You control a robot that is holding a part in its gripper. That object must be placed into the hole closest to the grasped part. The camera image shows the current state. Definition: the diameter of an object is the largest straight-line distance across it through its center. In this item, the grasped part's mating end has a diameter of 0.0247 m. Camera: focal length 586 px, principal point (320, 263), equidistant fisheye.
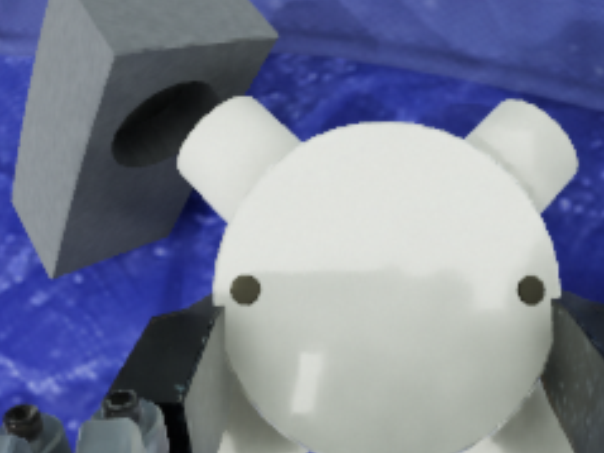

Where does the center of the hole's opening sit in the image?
(166, 126)
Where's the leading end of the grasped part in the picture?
(216, 134)
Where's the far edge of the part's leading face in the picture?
(225, 151)
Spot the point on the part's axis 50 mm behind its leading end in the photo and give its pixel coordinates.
(367, 285)
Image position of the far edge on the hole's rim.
(184, 148)
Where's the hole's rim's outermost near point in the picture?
(145, 99)
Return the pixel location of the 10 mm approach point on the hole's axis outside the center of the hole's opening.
(186, 156)
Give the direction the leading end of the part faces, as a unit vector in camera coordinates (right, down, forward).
[-0.70, -0.70, 0.12]
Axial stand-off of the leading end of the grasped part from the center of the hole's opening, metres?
0.0094 m
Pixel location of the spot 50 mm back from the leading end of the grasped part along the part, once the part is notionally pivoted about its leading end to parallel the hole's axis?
(339, 307)
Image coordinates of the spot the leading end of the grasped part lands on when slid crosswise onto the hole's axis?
(185, 154)
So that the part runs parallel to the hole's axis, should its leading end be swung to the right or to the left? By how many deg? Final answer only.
right, 9 deg
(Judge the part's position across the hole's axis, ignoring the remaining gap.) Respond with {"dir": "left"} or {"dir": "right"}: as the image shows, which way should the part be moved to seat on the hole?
{"dir": "left"}
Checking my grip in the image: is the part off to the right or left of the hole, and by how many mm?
Right, 8.6 mm
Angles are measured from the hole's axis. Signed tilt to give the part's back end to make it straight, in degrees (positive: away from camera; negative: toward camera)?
-4°
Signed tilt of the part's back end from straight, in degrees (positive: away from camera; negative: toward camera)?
+4°
